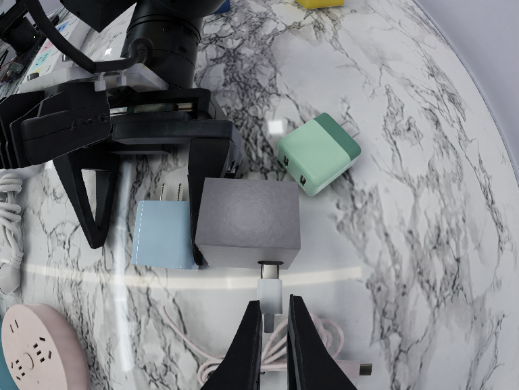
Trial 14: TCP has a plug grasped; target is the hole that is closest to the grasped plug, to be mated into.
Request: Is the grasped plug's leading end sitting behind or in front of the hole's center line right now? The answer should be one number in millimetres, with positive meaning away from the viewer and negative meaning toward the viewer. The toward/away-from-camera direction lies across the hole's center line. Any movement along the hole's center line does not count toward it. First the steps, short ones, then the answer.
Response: Leading end at (270, 265), hole at (270, 262)
Gap along the axis ≈ 0.9 mm
Pushed straight in, it lands at (270, 263)
Its miss has a component of 0.4 px away from the viewer
Scale that way ≈ 0.55 px/mm
Offset = 0.4 / 0.55 = 0.7 mm
=> +0.7
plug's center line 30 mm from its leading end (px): (268, 331)
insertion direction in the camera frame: [0.04, -0.86, 0.50]
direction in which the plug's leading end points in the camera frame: [0.03, -0.81, 0.59]
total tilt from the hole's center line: 6 deg
